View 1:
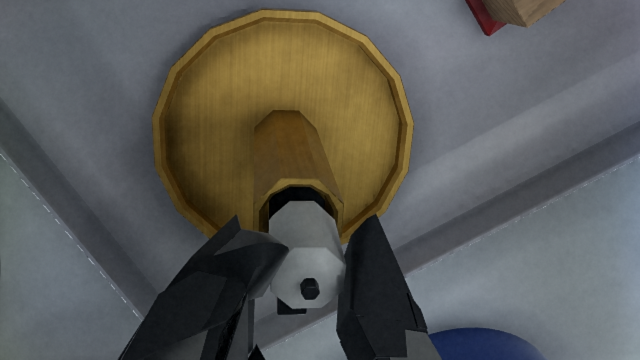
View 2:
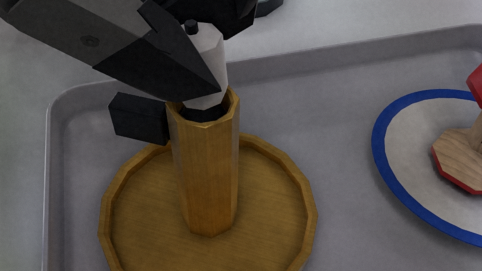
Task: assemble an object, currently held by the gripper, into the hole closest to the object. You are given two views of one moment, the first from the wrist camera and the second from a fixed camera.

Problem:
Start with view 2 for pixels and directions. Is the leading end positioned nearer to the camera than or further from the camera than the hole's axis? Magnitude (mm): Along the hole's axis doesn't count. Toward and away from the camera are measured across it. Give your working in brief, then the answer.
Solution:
View 2: leading end at [202, 94], hole at [202, 100]
View 1: leading end at [300, 225], hole at [298, 220]
Let g be the gap along the axis, d the offset away from view 2's camera, and s the offset to the right in view 2
s ≈ 0.0 mm
In view 2 it looks 1.8 mm out along the axis: 0.73 g + 0.68 d = 1.8
In view 1 it looks 0.4 mm across the axis (right is positive): -0.98 d - 0.18 s = 0.4
Solving: g = 2.8 mm, d = -0.4 mm
Final answer: Nearer, 0.4 mm

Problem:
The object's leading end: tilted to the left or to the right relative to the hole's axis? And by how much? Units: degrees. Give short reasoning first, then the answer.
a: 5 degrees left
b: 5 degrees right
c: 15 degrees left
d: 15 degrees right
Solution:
Leading end at [202, 94]
20 mm back along its center line: [194, 43]
If it were straight, that would be at [199, 44]
The difference has a component of 5.6 px to the left
At about 3.43 px/mm, that's 5.6 / 3.43 = 1.6 mm
Its back end leans asin(1.6 / 20) = 5° that way, so its leading end points to the right
Final answer: b

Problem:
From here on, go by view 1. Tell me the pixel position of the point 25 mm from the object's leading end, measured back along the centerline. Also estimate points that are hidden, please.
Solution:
[309, 287]

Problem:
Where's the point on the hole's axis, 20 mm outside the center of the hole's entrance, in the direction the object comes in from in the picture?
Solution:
[305, 260]

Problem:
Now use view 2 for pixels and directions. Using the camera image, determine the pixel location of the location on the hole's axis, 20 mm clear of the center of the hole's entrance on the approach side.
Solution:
[200, 51]

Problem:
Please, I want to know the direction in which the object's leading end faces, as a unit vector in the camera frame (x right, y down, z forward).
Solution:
[0.06, 0.69, 0.72]

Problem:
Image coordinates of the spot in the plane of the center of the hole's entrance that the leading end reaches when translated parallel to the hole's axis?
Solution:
[202, 101]

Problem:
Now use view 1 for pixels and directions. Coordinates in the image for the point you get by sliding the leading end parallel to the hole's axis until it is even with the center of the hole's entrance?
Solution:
[299, 220]
